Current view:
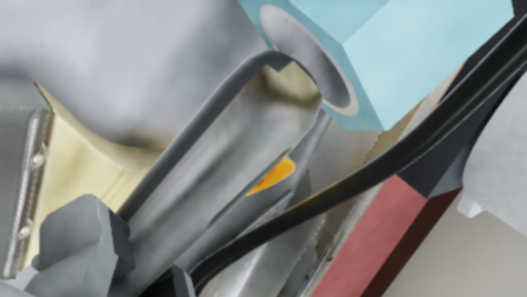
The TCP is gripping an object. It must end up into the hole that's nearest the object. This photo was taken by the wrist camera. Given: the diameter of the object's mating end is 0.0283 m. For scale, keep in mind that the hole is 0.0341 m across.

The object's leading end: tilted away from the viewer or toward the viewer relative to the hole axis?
Away

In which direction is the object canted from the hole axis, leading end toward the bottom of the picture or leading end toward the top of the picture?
Up

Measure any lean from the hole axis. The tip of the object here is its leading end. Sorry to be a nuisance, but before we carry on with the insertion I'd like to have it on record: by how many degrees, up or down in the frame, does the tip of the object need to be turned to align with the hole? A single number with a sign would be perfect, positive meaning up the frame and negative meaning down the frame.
-4°

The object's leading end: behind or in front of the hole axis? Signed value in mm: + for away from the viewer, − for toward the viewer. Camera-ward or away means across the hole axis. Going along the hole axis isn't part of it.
4
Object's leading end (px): (301, 68)
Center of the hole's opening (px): (307, 63)
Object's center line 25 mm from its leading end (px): (243, 130)
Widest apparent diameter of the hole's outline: 121 px
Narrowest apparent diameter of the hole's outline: 35 px
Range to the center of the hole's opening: 14.3 cm
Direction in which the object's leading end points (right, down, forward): [0.68, -0.73, 0.02]
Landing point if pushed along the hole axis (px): (304, 65)
